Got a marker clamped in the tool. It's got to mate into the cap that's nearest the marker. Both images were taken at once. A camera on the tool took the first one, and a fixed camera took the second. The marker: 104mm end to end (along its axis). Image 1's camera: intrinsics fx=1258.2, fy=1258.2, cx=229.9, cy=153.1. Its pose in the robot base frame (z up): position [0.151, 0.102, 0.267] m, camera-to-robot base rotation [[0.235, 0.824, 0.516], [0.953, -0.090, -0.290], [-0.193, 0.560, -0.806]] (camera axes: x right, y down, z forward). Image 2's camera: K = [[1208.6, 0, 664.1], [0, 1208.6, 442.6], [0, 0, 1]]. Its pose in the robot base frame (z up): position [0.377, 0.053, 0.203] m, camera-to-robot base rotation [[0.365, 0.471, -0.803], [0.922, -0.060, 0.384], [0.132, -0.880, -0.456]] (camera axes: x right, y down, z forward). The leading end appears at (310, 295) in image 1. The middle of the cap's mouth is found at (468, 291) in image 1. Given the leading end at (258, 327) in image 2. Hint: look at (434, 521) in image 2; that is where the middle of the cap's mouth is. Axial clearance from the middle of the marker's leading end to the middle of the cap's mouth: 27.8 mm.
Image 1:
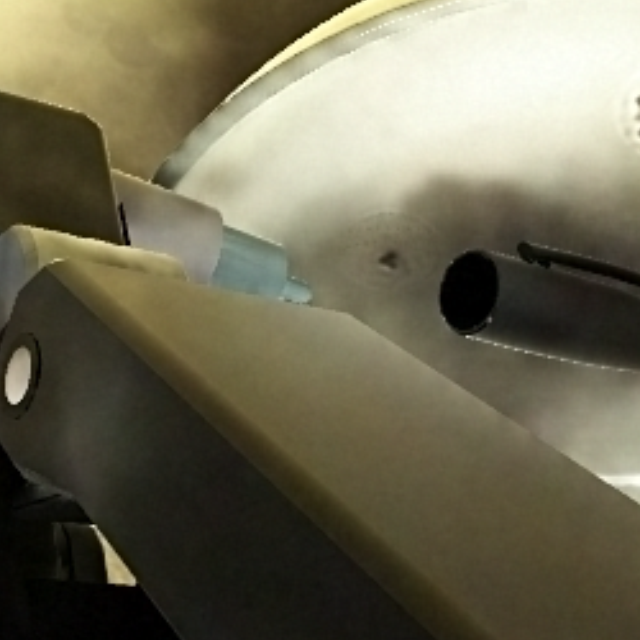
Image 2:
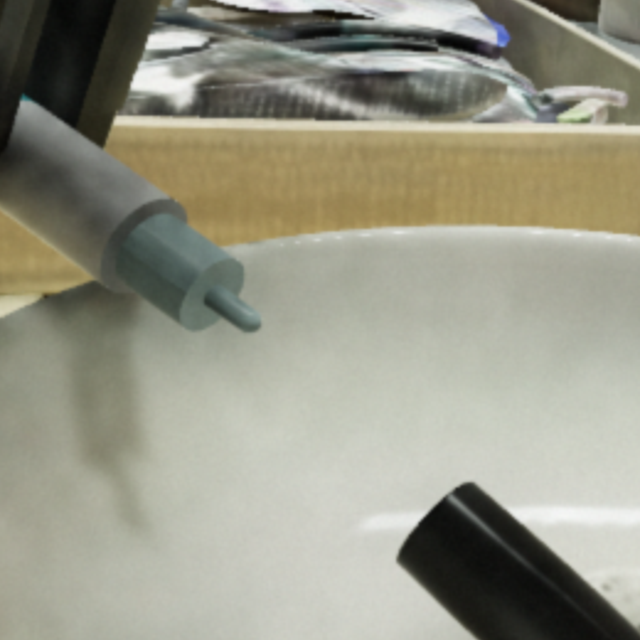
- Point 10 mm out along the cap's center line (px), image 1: (414, 277)
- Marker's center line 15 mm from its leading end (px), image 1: (207, 259)
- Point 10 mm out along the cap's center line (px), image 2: (369, 461)
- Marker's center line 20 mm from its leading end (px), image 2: (122, 231)
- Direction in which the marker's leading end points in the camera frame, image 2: [0.81, 0.56, -0.16]
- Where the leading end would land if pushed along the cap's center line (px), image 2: (444, 496)
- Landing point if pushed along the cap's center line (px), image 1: (471, 332)

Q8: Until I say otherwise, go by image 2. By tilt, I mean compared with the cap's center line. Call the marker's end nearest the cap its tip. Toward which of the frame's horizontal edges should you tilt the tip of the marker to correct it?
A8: Toward the bottom edge

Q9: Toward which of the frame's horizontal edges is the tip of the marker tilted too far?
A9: Toward the top edge

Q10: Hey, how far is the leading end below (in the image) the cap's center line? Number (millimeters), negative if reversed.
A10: -3

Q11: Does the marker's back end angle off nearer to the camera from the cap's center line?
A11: No

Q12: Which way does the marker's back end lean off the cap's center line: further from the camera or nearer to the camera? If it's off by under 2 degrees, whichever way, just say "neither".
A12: Further

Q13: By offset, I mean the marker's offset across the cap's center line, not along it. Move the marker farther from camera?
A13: Yes

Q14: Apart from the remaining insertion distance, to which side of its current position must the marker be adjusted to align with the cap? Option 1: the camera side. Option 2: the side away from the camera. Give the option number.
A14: 2
